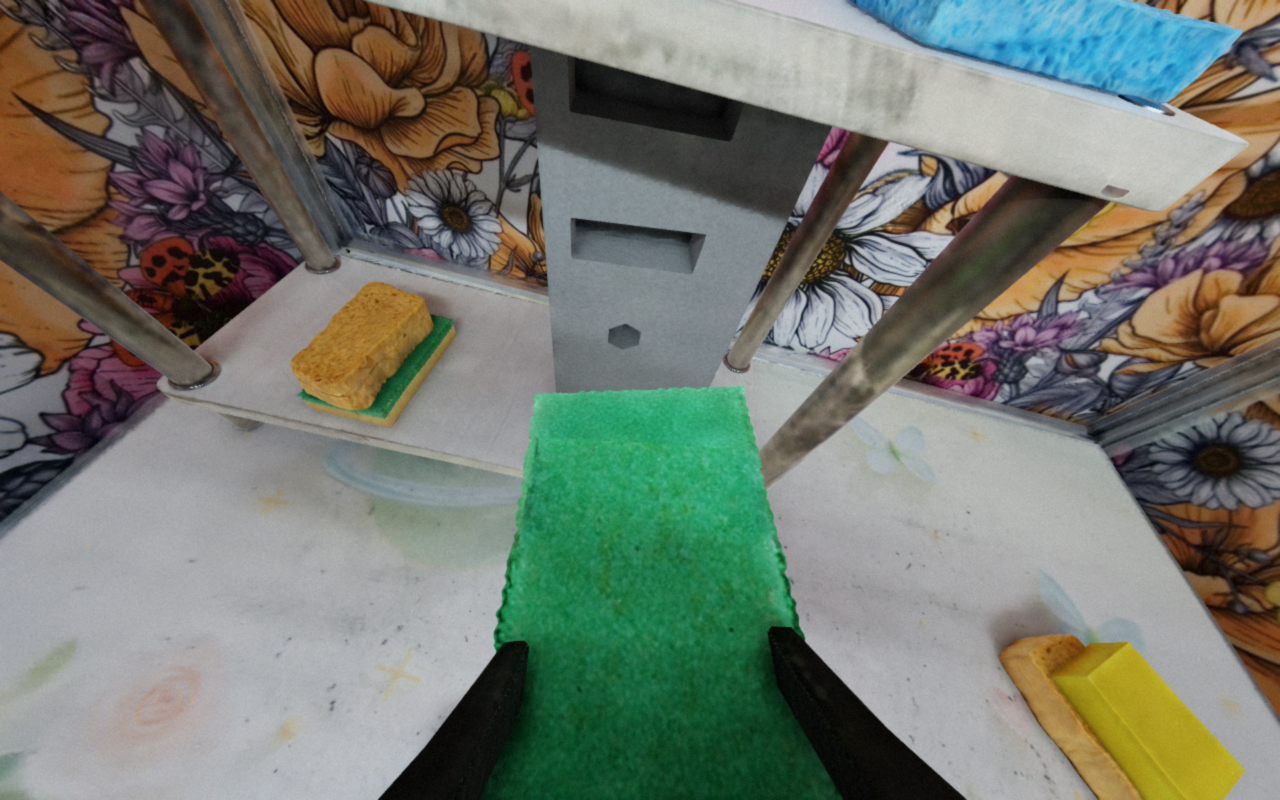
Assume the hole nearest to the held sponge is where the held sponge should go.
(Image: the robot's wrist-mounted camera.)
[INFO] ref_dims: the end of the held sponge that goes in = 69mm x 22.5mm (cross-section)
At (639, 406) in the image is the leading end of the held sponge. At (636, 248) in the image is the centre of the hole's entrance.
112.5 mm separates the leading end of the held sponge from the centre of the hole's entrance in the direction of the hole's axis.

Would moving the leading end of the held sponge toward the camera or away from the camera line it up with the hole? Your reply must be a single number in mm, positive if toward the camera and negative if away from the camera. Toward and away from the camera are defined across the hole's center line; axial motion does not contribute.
-10.4
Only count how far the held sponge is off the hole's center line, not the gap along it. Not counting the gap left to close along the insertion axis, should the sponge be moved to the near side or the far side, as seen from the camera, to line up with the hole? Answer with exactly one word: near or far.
far
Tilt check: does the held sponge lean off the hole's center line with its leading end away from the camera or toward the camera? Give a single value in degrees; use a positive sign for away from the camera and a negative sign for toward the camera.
0.2
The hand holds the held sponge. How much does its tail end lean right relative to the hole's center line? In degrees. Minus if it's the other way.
1.0
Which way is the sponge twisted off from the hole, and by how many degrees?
Counterclockwise, 9.3°
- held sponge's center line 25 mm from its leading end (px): (641, 472)
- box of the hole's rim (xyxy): [570, 217, 706, 274]
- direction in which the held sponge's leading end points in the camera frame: [-0.03, -0.81, 0.58]
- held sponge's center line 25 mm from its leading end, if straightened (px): (639, 472)
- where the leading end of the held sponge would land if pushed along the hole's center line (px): (636, 230)
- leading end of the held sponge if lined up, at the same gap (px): (638, 422)
